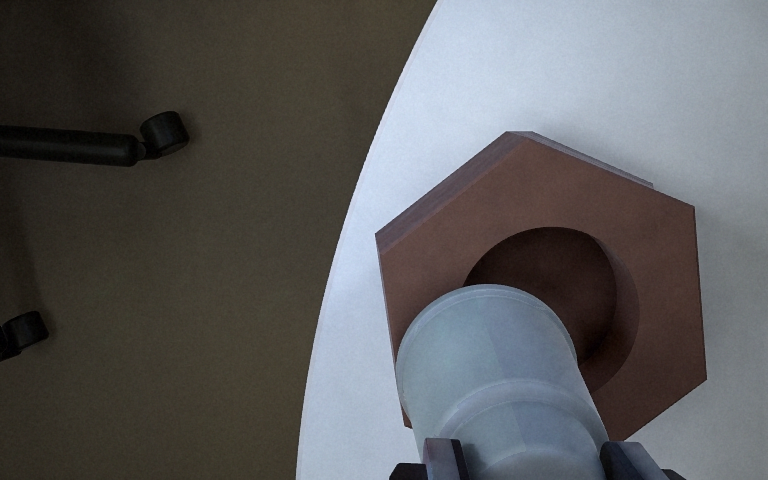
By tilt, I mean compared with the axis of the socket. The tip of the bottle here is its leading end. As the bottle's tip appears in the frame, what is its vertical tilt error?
Tip tilted up
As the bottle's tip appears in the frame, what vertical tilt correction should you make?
Tip tilted down
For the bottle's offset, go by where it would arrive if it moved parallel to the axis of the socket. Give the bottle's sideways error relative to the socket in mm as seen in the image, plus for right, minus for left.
-16.7 mm
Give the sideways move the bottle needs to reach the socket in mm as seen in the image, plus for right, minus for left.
+16.7 mm
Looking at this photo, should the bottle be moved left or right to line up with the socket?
It should be moved right.
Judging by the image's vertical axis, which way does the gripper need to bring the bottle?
Up
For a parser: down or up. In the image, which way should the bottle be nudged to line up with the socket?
up
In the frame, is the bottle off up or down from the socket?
down
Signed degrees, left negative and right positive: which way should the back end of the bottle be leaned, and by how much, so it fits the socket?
+2.0°
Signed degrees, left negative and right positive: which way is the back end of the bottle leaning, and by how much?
-2.0°
